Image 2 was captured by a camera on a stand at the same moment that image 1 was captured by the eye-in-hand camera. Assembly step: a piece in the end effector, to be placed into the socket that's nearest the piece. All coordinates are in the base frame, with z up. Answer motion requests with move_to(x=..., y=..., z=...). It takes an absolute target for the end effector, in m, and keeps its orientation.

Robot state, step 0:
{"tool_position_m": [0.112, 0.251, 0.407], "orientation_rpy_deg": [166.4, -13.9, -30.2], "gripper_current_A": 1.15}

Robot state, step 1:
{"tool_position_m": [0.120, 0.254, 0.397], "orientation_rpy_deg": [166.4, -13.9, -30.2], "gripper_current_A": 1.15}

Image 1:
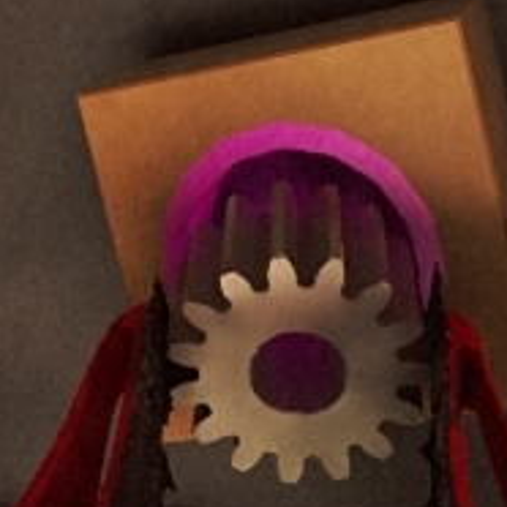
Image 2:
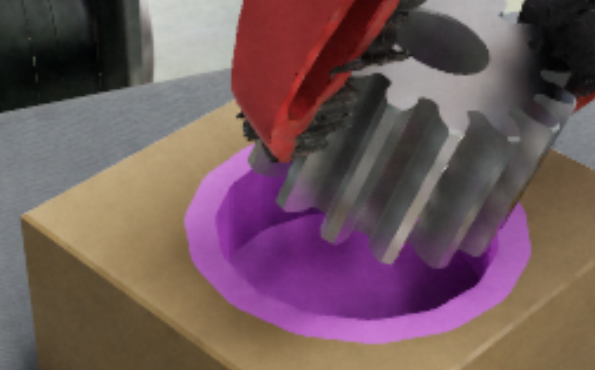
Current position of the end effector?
[0.120, 0.254, 0.397]

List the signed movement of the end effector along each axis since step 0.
[0.008, 0.003, -0.010]

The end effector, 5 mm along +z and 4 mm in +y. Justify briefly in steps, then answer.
Now at [0.120, 0.254, 0.397]
Move by [0.000, 0.004, 0.005]
x: 0.120 + 0.000 = 0.120
y: 0.254 + 0.004 = 0.258
z: 0.397 + 0.005 = 0.402
Answer: move_to(x=0.120, y=0.258, z=0.402)

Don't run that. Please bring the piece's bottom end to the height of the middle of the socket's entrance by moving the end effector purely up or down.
move_to(x=0.120, y=0.254, z=0.387)
